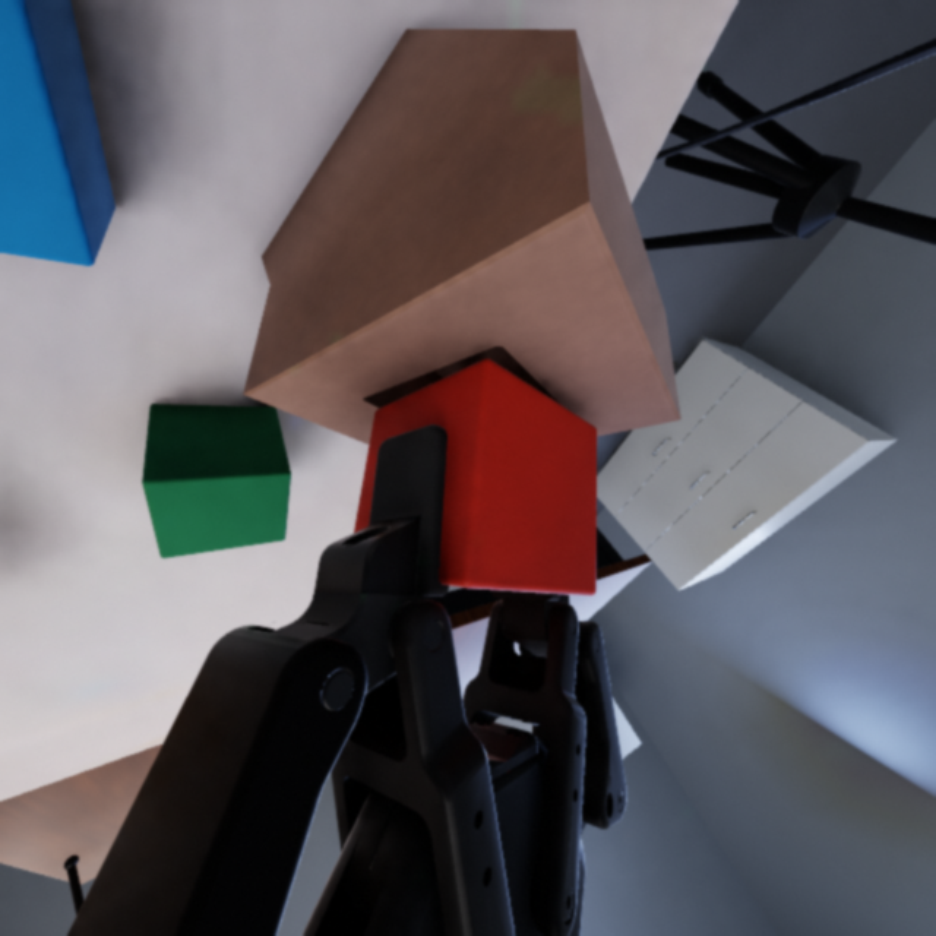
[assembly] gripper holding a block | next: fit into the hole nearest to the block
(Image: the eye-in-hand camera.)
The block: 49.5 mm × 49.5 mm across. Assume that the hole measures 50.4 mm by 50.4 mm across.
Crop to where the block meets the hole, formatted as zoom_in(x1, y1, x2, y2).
zoom_in(190, 210, 680, 700)
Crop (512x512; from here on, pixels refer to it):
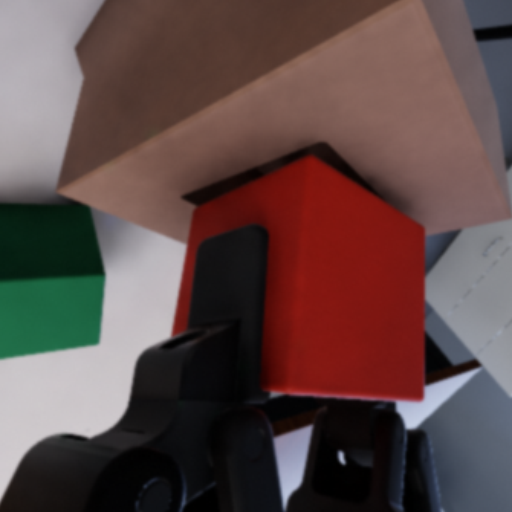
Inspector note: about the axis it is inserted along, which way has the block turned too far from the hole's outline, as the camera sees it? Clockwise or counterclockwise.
counterclockwise
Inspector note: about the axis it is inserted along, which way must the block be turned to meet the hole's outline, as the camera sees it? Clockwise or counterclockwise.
clockwise
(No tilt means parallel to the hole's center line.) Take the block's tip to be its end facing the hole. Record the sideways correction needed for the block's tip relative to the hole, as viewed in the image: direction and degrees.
Left, 3°
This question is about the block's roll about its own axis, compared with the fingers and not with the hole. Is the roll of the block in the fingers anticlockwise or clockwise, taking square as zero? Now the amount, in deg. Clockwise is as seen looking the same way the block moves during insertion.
8° anticlockwise
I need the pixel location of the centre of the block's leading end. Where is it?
(307,216)
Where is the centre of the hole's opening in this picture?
(296,209)
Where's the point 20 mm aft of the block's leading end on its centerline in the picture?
(301,281)
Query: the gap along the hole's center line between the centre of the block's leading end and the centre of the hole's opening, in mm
3.9
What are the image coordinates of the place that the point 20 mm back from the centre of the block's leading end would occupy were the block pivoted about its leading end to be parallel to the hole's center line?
(306,281)
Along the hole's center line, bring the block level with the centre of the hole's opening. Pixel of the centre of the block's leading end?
(308,204)
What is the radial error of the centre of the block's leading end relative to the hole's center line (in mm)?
5.0
